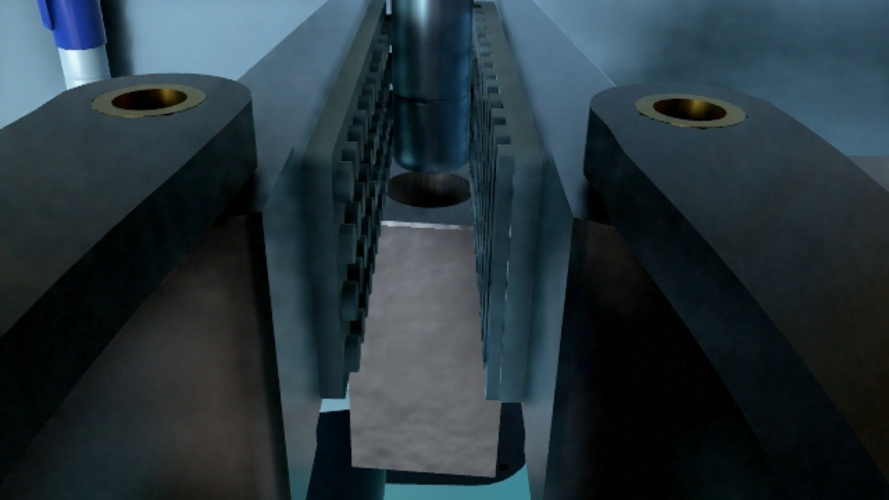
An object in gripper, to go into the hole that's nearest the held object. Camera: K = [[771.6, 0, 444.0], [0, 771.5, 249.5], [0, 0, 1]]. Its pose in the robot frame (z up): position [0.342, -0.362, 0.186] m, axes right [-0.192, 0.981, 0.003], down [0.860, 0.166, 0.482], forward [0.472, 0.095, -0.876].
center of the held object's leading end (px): (430, 159)
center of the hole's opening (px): (429, 188)
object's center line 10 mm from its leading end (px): (431, 92)
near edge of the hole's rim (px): (428, 207)
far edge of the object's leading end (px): (430, 145)
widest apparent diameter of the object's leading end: 75 px
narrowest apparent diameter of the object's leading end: 29 px
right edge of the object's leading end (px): (468, 160)
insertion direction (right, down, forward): [-0.03, 0.88, 0.48]
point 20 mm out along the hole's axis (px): (431, 57)
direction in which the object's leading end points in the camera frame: [-0.02, 0.87, 0.49]
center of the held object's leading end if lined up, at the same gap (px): (429, 151)
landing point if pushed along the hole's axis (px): (429, 197)

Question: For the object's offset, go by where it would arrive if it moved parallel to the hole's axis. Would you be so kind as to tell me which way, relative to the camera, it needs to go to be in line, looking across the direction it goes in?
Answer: Away from the camera

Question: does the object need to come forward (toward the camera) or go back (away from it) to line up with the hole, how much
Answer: back, 3 mm

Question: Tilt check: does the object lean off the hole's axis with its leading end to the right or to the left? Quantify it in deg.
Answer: 1 deg right

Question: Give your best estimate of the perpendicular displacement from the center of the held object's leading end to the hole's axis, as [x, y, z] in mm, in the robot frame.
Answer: [0.0, -0.2, -3.2]

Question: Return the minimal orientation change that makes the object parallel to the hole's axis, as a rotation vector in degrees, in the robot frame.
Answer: [0, 0, -1]
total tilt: 1 deg
